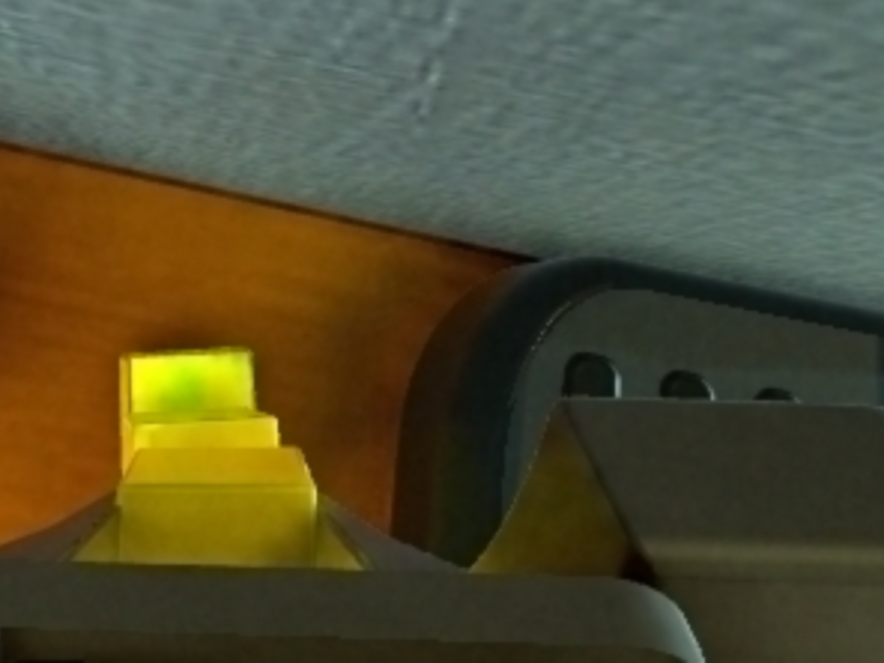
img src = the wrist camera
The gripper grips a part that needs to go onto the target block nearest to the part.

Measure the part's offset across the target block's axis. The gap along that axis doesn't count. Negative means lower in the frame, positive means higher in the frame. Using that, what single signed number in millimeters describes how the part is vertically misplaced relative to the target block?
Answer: -2.3 mm
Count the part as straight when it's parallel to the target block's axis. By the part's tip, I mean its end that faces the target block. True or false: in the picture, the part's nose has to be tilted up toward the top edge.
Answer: False
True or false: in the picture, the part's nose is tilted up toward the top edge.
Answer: True
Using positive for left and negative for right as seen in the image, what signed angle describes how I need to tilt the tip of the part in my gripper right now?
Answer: 10°
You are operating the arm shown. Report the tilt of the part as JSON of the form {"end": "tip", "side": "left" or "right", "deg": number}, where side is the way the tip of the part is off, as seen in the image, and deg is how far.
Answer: {"end": "tip", "side": "right", "deg": 10}
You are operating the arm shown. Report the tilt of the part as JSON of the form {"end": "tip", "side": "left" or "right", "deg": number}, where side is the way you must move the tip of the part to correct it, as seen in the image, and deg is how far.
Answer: {"end": "tip", "side": "left", "deg": 10}
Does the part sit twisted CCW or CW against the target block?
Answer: It sits twisted 2° CW.
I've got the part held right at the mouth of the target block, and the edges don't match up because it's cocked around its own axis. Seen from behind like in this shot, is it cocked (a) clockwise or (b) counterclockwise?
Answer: a
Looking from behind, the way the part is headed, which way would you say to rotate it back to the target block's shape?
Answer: Counterclockwise.
